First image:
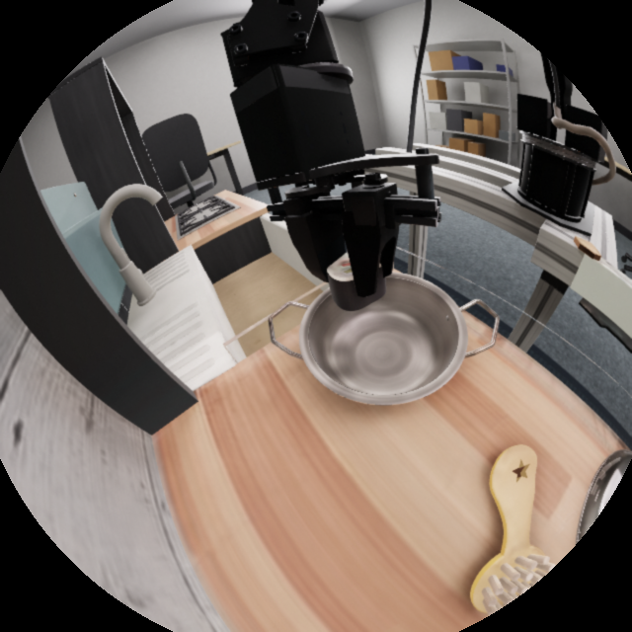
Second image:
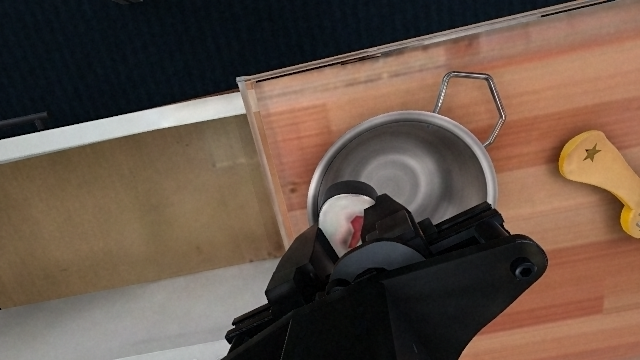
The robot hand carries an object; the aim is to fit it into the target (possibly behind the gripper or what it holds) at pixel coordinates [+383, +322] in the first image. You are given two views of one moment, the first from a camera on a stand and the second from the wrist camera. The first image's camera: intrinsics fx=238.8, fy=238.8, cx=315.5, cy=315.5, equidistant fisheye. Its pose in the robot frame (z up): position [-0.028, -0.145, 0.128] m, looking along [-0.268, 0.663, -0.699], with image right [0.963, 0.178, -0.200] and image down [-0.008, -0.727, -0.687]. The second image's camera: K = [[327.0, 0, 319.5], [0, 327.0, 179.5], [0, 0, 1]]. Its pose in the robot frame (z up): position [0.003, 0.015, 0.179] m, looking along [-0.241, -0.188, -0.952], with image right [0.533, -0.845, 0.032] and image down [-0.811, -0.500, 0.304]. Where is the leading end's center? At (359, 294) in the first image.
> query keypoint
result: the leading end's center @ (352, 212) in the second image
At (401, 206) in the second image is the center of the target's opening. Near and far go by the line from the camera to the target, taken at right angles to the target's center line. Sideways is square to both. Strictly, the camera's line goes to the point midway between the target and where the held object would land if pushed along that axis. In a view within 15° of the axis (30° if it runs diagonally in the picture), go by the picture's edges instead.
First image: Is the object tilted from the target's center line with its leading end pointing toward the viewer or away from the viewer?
toward

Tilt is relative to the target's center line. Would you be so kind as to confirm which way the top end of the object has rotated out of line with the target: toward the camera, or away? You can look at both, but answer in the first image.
Away

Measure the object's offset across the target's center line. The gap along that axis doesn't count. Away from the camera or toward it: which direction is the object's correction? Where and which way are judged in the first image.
Toward the camera.

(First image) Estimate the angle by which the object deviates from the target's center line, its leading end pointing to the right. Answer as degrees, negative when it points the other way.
2.4

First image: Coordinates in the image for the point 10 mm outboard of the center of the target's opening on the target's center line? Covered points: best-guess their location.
(383, 309)

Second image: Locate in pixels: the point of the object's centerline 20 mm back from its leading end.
(352, 230)

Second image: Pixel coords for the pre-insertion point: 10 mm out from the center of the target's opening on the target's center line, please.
(407, 215)

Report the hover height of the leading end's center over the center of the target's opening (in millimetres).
3.3 mm

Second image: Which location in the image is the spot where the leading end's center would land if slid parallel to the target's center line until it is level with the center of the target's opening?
(351, 210)

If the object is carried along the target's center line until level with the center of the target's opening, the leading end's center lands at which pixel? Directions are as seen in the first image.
(359, 298)

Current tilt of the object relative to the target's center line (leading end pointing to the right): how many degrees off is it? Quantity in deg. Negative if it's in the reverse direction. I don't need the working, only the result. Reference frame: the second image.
5.7
